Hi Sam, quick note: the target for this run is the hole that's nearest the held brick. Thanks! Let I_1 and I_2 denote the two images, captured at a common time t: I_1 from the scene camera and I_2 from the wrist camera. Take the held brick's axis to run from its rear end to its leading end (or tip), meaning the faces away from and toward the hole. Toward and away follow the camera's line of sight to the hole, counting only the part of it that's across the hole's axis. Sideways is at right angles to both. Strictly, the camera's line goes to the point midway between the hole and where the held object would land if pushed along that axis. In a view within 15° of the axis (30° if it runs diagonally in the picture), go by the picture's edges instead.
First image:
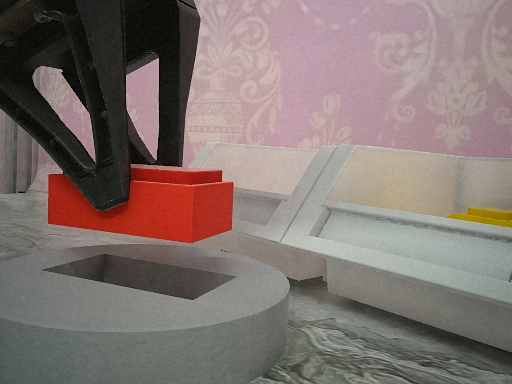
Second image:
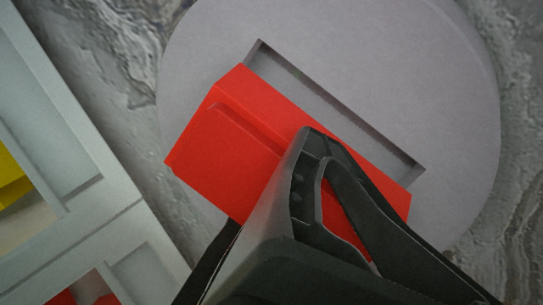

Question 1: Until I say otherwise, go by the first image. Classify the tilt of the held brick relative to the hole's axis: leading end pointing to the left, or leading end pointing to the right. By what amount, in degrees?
right, 1°

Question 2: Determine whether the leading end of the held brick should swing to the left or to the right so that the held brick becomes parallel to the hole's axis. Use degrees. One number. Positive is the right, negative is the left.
-1

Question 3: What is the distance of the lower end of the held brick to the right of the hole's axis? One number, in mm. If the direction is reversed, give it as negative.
-1

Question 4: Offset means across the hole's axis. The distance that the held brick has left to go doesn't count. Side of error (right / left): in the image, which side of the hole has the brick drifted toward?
Left

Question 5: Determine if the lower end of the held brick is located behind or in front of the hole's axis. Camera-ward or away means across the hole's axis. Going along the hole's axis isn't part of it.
in front

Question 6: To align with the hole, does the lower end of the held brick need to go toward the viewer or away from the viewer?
away
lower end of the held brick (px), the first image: (141,226)
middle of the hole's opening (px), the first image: (141,273)
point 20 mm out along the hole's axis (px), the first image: (143,223)
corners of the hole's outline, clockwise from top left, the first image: (40,269), (104,253), (238,276), (192,300)
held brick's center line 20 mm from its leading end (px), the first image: (142,176)
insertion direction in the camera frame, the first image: [-0.06, 1.00, 0.08]
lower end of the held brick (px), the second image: (296,163)
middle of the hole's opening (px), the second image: (311,141)
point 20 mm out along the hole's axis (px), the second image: (293,168)
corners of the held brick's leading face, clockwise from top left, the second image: (240,61), (412,195), (347,255), (191,135)
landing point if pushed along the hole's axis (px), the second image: (313,137)
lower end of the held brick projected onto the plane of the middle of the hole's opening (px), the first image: (139,274)

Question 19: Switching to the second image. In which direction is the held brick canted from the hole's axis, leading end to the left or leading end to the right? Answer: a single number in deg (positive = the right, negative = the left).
-1

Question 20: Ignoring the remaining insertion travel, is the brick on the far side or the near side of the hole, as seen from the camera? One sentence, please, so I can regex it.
It is on the near side.

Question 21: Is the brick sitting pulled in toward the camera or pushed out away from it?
Pulled in toward the camera, 2 mm.
